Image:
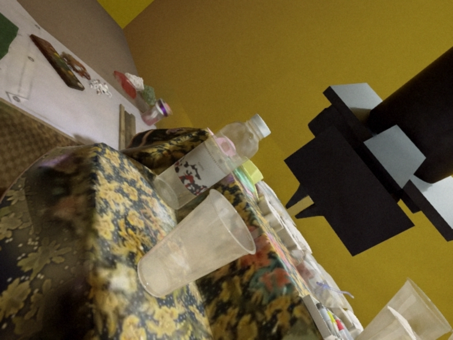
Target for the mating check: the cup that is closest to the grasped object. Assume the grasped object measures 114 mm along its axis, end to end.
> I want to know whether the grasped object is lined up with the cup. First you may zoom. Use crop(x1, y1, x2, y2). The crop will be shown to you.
crop(170, 160, 350, 340)
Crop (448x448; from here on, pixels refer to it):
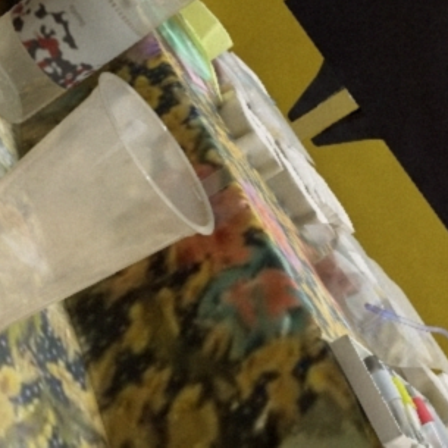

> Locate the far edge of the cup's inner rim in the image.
x=175, y=141

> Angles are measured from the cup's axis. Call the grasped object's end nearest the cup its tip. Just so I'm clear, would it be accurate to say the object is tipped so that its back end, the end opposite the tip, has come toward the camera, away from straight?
Yes

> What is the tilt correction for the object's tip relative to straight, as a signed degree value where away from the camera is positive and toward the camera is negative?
-25°

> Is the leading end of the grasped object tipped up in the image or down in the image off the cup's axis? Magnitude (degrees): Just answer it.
Up, 1°

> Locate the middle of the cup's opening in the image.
x=159, y=148

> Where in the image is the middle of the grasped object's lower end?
x=196, y=194

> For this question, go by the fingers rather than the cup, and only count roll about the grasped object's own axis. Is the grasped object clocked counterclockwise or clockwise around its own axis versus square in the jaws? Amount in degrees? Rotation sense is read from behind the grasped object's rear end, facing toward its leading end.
Unclear from this view: probably between 19° clockwise and 21° counterclockwise. A closer look or another angle would help.

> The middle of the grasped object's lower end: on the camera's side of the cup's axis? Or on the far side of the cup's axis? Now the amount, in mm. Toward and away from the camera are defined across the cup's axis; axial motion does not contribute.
Hard to tell from this view: somewhere between 6.0 mm to the camera's side and 6.0 mm to the far side. I'd look again from closer, or from another side.

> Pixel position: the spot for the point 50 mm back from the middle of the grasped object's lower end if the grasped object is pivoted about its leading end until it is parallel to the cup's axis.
x=293, y=128

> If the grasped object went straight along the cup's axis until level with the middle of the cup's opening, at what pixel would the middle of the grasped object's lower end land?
x=191, y=197
